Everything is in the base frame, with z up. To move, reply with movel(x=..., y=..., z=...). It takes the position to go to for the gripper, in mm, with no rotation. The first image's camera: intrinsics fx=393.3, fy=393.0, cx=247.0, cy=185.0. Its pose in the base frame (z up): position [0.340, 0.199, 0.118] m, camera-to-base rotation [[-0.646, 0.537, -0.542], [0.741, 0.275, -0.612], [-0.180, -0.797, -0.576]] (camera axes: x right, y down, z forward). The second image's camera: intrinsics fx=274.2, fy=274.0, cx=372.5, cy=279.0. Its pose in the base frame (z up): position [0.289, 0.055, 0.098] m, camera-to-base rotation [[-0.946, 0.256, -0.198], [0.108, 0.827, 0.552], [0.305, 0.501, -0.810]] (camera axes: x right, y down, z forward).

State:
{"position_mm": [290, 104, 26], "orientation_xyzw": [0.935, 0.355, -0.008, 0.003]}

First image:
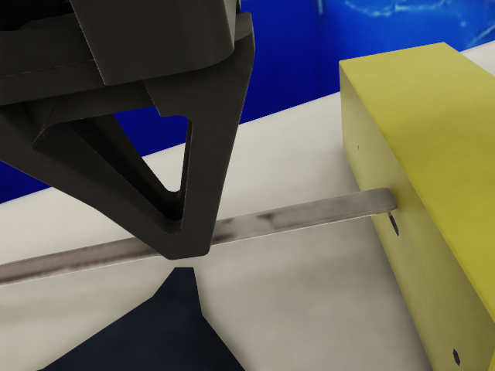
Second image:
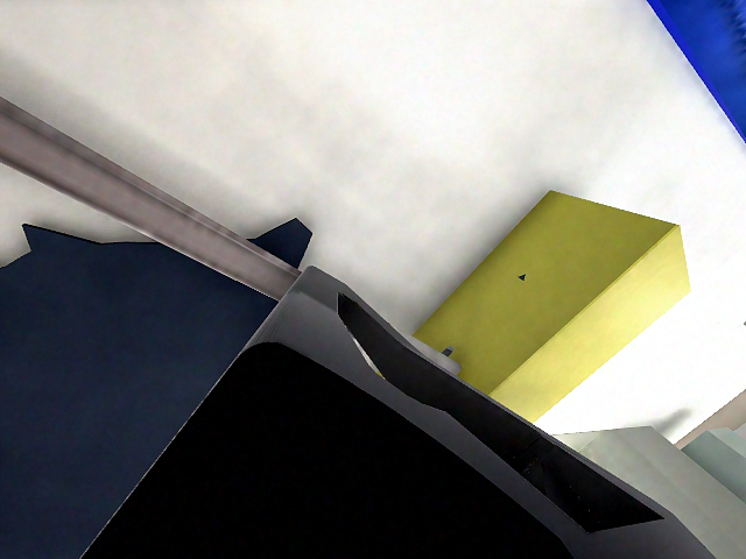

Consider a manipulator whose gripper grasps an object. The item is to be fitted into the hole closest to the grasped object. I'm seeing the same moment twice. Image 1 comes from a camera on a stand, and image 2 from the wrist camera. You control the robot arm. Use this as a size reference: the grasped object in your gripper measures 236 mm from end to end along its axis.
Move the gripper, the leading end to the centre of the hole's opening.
movel(x=290, y=104, z=16)
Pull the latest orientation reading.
[0.935, 0.355, -0.008, 0.003]
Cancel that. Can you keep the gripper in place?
movel(x=290, y=104, z=26)
